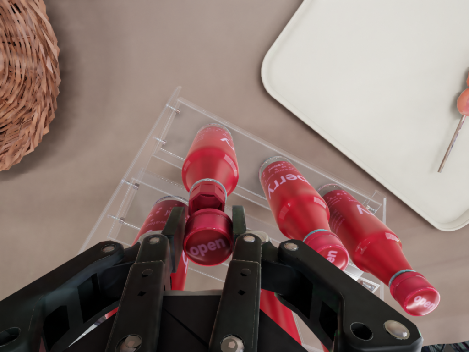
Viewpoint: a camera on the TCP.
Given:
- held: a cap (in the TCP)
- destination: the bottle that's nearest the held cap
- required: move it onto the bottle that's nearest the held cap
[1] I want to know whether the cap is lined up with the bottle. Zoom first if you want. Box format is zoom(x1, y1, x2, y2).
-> zoom(160, 170, 270, 280)
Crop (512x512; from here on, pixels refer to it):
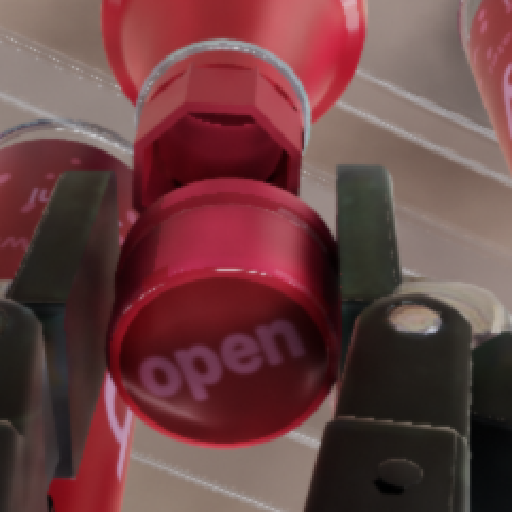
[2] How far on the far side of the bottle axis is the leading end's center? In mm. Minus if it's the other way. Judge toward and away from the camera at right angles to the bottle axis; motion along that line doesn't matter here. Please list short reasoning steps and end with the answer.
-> Leading end at (230, 274), bottle at (216, 180)
Gap along the axis ≈ 9.0 mm
Pushed straight on, it lands at (233, 240)
Its miss has a component of 58.3 px further from the camera
Scale that way ≈ 6.57 px/mm
Offset = 58.3 / 6.57 = 8.9 mm
Answer: 8.9
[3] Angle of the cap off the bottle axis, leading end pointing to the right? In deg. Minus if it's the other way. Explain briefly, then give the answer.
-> Leading end at (230, 274)
10 mm back along its center line: (226, 323)
If it were straight, that would be at (227, 318)
The difference has a component of 0.1 px to the left
At about 8.16 px/mm, that's 0.1 / 8.16 = 0.0 mm
Its rear end leans asin(0.0 / 10) = 0° that way
Answer: 0
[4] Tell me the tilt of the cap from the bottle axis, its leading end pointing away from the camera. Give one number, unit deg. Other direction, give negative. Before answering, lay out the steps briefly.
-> Leading end at (230, 274)
10 mm back along its center line: (226, 323)
If it were straight, that would be at (227, 318)
The difference has a component of 5.3 px further from the camera
At about 7.03 px/mm, that's 5.3 / 7.03 = 0.8 mm
Its rear end leans asin(0.8 / 10) = 5° that way, so its leading end points nearer to the camera
Answer: -5
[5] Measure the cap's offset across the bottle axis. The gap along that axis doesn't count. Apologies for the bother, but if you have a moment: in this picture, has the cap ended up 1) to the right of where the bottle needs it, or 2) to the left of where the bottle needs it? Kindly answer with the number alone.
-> 1
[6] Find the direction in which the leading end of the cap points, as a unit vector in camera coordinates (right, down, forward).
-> [-0.04, -0.41, 0.91]
